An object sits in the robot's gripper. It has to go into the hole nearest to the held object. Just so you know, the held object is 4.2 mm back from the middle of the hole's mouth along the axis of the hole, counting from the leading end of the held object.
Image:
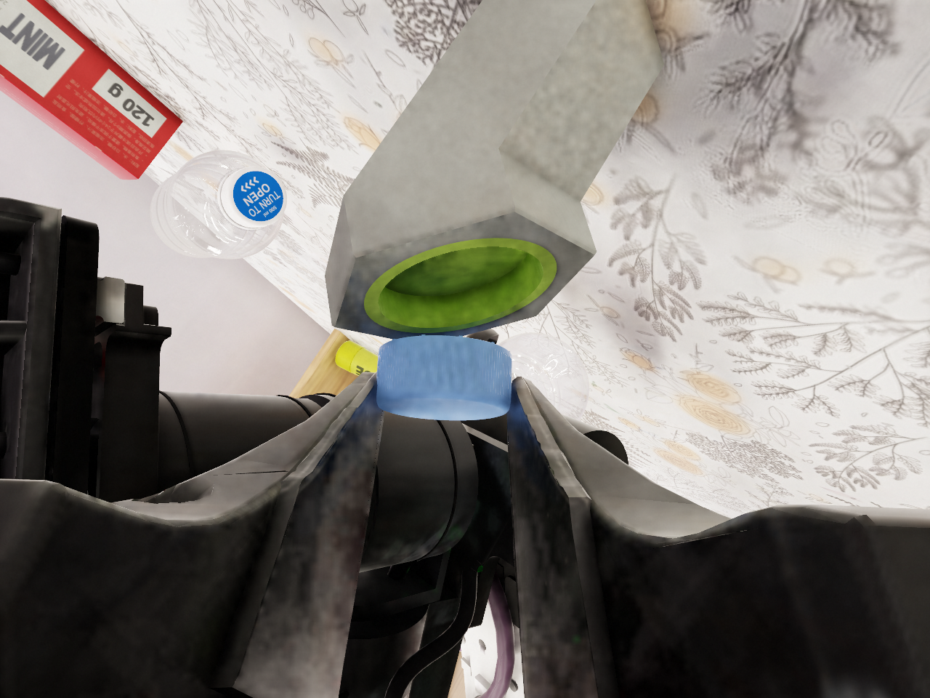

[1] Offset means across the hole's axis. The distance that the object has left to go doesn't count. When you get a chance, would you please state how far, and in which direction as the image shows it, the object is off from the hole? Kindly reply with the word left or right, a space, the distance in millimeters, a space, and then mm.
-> left 7 mm
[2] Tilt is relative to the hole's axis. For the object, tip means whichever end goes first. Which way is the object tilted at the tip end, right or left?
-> Right
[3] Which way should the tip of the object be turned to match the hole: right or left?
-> Left
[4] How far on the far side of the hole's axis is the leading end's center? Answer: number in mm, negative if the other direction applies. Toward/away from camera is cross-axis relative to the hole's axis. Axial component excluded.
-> 24
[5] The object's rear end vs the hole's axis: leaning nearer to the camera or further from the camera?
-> further
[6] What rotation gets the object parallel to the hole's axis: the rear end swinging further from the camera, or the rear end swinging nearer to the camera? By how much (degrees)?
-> 4° nearer
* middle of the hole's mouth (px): (461,292)
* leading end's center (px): (445,353)
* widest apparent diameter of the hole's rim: 169 px
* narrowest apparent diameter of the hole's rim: 73 px
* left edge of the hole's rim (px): (379,310)
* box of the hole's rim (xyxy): [378, 246, 543, 327]
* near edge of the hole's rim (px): (454,250)
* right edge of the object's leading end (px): (512,355)
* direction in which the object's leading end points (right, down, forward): [0.04, -0.96, 0.28]
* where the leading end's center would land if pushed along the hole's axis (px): (442,338)
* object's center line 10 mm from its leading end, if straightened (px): (453,392)
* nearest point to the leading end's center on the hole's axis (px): (465,309)
